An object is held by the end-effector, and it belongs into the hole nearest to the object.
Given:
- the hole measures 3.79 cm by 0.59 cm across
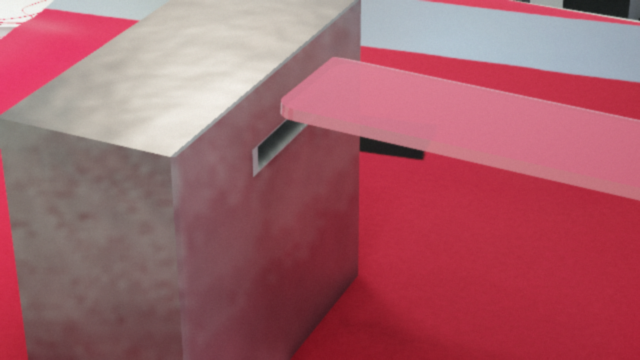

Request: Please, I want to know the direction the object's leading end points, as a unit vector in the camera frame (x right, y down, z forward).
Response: [-0.91, -0.22, 0.35]

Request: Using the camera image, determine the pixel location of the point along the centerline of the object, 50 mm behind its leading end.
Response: (532,131)

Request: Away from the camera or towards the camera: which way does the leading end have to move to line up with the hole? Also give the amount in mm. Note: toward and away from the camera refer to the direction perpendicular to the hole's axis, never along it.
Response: Away, 17.2 mm

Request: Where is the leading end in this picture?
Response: (308,82)

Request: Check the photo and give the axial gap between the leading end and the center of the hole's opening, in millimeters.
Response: 8.3 mm

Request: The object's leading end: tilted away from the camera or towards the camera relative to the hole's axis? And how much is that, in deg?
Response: Towards, 1.6 deg

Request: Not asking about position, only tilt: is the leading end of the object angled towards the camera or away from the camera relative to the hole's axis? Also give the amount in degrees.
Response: Towards, 1.6 deg

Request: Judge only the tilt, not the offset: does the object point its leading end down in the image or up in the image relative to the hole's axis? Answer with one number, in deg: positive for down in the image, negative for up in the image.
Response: -1.1

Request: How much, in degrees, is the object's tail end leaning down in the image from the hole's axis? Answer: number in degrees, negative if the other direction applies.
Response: +1.1

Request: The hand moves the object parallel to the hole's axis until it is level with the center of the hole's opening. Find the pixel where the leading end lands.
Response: (273,75)

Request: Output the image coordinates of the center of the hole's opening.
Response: (296,123)

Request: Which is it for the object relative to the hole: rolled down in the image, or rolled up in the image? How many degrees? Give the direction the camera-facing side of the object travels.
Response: Up, 3.4 deg

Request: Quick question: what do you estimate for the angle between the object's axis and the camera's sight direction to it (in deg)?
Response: 68.5 deg

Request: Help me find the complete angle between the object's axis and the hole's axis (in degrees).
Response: 2.0 deg
